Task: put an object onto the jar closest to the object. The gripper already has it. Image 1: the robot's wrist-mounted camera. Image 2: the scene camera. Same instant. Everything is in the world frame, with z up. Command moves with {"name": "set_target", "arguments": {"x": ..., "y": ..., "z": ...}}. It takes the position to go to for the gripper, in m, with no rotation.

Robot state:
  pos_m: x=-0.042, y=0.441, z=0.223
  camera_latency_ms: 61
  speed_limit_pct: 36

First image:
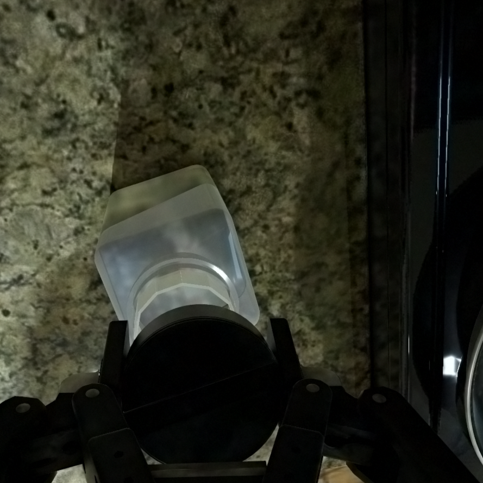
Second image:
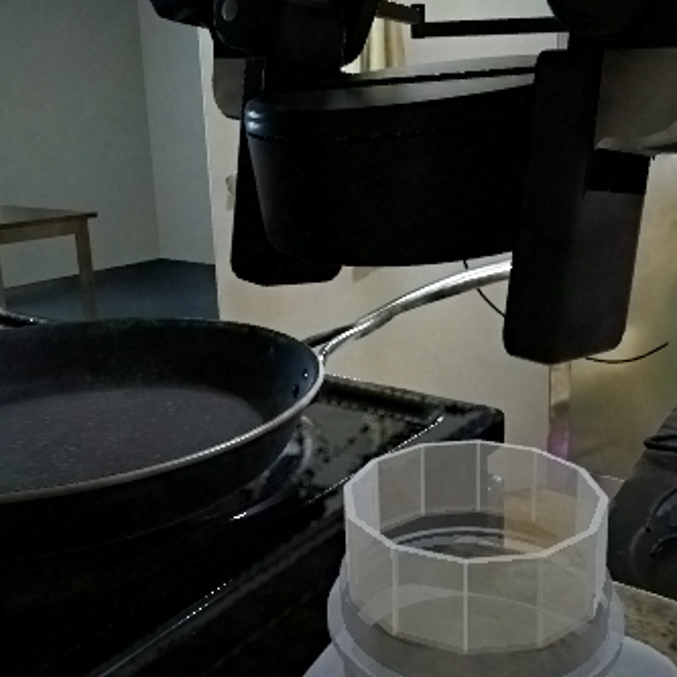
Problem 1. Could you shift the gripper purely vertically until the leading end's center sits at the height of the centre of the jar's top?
{"name": "set_target", "arguments": {"x": -0.042, "y": 0.441, "z": 0.172}}
